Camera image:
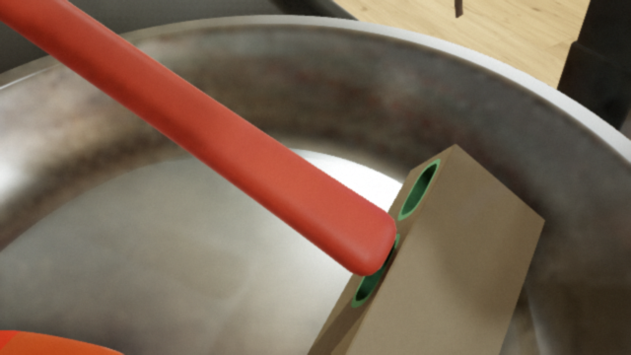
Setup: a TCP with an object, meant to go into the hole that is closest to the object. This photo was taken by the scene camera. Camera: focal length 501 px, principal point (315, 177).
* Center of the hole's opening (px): (376, 269)
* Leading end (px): (386, 253)
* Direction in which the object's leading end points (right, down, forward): [0.82, 0.57, 0.04]
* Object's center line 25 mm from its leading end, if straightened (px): (315, 196)
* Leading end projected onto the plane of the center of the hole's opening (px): (392, 258)
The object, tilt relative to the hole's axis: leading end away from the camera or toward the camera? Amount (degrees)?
Toward, 5°
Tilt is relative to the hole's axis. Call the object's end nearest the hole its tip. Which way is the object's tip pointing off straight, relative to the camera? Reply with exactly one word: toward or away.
toward
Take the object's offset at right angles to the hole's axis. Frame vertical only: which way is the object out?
Toward the top
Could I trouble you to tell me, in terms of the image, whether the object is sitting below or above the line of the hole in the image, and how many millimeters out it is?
Above, 5.2 mm
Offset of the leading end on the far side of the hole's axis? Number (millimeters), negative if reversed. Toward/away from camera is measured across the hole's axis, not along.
-5.4
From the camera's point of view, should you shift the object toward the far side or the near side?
The far side
